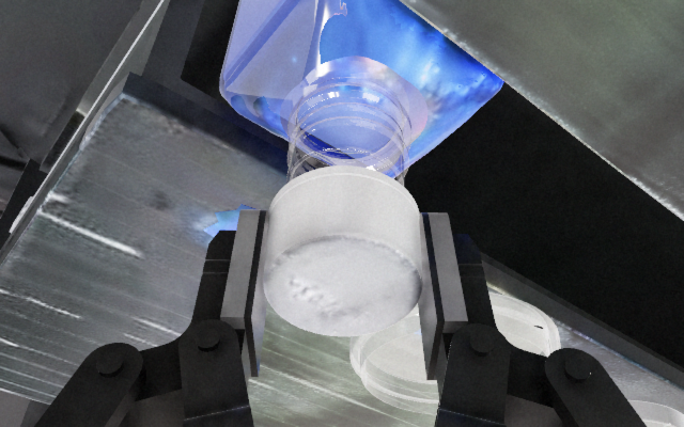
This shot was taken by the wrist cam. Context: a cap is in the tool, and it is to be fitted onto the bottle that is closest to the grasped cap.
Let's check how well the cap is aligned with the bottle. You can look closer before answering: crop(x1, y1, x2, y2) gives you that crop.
crop(220, 130, 480, 390)
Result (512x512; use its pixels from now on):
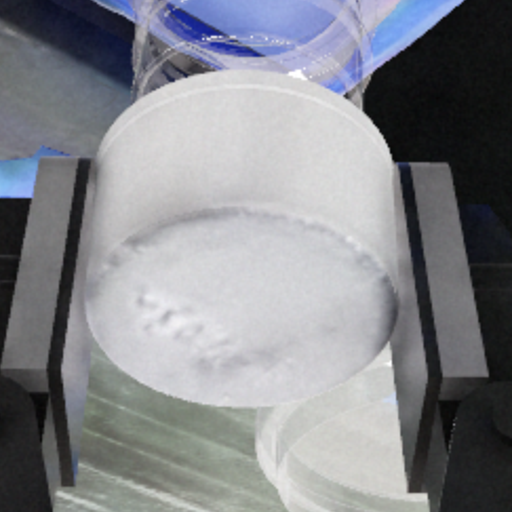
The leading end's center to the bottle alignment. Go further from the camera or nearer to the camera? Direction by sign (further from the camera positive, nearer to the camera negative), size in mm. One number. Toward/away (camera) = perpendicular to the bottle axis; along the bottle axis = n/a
3.8
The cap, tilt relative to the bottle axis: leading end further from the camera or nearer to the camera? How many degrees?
further, 6 degrees
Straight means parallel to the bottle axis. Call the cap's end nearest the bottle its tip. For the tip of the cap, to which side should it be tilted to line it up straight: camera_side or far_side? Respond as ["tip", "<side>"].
["tip", "camera_side"]
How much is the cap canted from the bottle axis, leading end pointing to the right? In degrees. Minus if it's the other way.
-1
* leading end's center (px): [243, 184]
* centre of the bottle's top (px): [245, 117]
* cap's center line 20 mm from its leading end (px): [241, 296]
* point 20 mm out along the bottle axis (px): [240, 225]
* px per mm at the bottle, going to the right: 6.9
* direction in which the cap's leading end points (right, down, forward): [0.02, -0.69, 0.72]
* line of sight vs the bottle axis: 48 degrees
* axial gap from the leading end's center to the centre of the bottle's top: 15.8 mm
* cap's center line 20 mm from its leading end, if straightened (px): [237, 306]
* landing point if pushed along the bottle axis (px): [248, 99]
